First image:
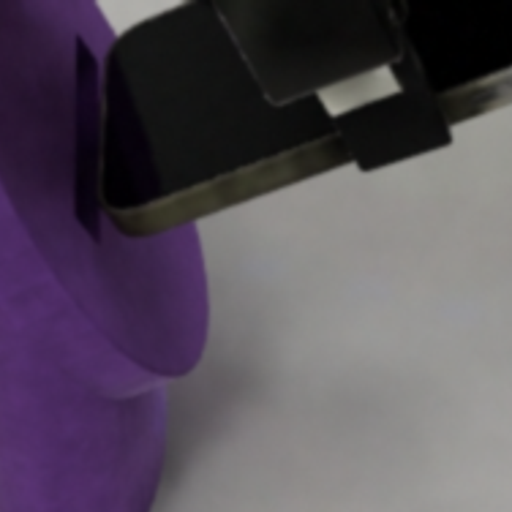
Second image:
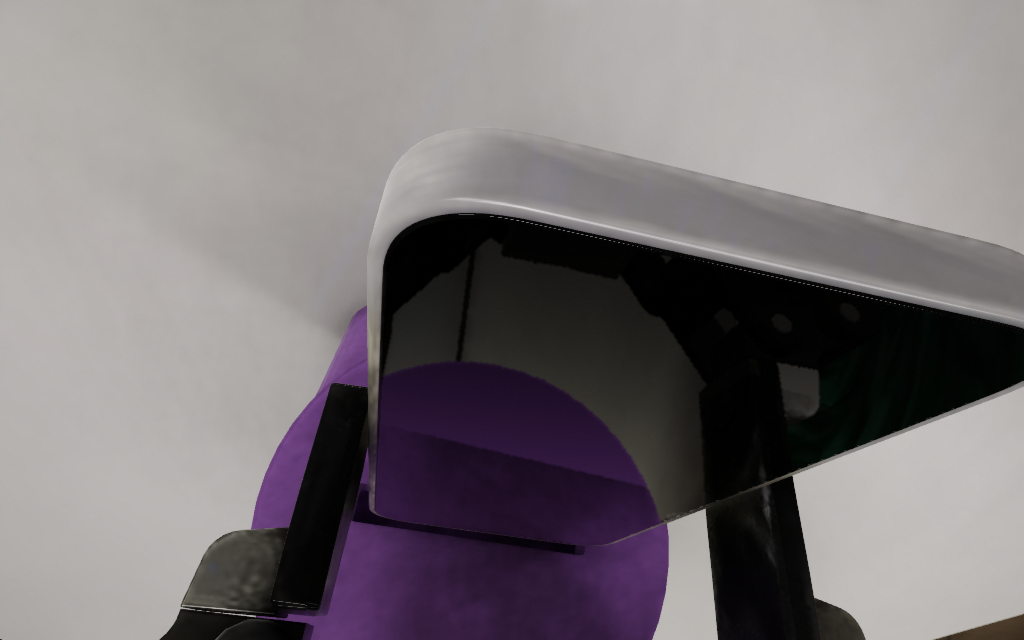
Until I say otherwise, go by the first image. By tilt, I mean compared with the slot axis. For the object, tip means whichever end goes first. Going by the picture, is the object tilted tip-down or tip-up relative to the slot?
tip-up
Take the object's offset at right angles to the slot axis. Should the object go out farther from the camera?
Yes
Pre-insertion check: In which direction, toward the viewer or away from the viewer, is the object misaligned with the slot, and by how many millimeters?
Toward the viewer, 4 mm
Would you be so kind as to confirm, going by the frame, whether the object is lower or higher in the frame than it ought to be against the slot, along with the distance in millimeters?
Lower, 3 mm
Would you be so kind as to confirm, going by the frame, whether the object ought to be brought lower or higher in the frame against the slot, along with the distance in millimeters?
Higher, 3 mm
